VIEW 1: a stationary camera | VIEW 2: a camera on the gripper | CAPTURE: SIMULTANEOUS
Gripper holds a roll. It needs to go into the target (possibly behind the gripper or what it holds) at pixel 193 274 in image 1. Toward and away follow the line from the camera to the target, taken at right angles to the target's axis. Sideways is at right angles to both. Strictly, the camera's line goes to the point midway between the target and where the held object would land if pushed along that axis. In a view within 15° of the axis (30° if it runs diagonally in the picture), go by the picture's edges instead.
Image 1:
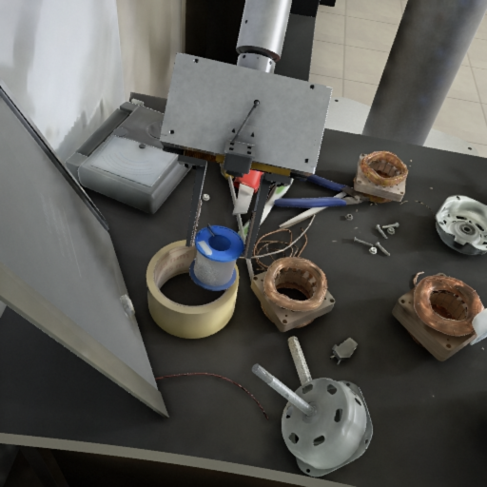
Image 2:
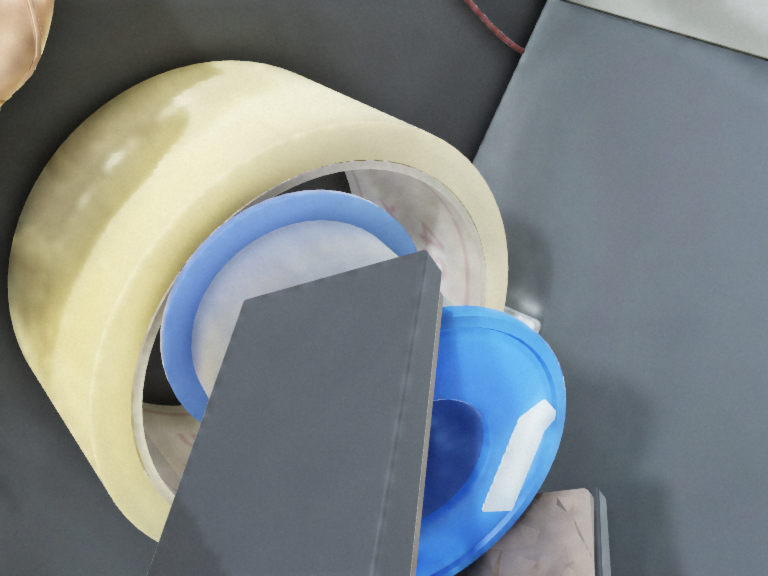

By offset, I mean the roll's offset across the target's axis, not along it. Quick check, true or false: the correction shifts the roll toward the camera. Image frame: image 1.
False
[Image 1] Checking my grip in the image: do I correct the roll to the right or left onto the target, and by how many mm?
Left, 20.4 mm
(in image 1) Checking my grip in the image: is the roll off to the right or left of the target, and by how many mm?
Right, 20.4 mm
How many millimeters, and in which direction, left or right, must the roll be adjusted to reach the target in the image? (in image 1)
20.4 mm, left
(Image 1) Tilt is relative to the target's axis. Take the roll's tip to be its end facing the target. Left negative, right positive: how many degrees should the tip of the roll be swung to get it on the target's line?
5°
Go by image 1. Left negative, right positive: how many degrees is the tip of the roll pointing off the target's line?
-5°
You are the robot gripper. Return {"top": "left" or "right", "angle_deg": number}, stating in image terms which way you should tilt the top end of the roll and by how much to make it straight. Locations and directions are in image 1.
{"top": "left", "angle_deg": 5}
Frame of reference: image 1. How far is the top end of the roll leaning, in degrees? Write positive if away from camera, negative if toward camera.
+6°
